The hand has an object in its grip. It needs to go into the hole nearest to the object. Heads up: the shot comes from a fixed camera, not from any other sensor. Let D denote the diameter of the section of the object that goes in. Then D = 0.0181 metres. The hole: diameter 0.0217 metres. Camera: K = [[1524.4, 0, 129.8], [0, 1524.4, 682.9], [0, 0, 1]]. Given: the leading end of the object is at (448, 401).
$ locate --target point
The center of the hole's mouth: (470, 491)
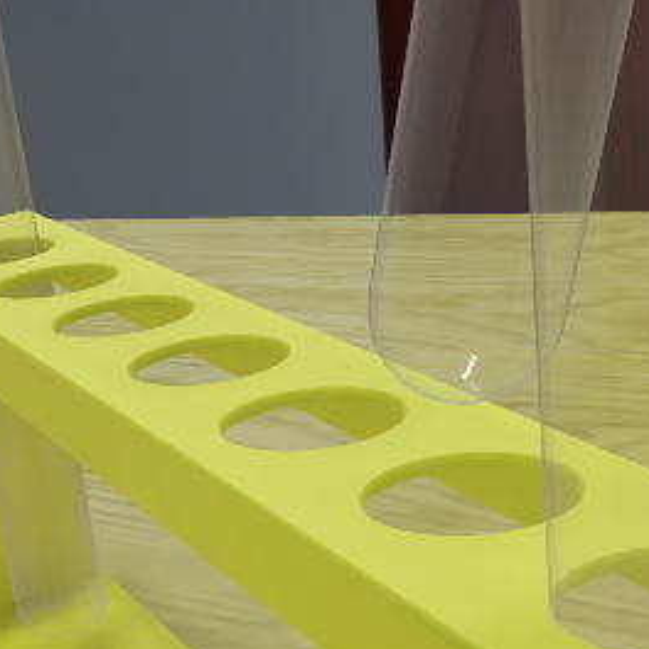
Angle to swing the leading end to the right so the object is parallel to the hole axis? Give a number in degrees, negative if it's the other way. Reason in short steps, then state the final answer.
Leading end at (448, 401)
20 mm back along its center line: (488, 186)
If it were straight, that would be at (440, 189)
The difference has a component of 48.6 px to the right
At about 11.31 px/mm, that's 48.6 / 11.31 = 4.3 mm
Its top leans asin(4.3 / 20) = 12° that way, so its leading end points to the left
So: 12
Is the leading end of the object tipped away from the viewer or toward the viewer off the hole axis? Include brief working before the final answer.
If it were straight, the object would be seen about 71° from end-on
It's seen about 78° from end-on
Its top leans 78 - 71 = 7° away from the viewer, so its leading end points toward the viewer
So: toward
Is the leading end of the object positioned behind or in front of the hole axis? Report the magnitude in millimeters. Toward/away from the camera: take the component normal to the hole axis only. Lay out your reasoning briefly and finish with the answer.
Leading end at (448, 401), hole at (470, 491)
Gap along the axis ≈ 10.0 mm
Pushed straight in, it lands at (452, 498)
Its miss has a component of 5.5 px toward the viewer
Scale that way ≈ 3.78 px/mm
Offset = 5.5 / 3.78 = 1.5 mm
So: 1.5 mm in front
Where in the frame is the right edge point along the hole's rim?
(583, 484)
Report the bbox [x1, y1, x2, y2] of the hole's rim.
[361, 452, 582, 535]
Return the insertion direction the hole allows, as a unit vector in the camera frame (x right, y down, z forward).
[0.14, 0.87, 0.47]
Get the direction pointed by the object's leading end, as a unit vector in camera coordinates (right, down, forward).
[-0.10, 0.91, 0.41]
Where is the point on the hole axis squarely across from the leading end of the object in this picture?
(467, 395)
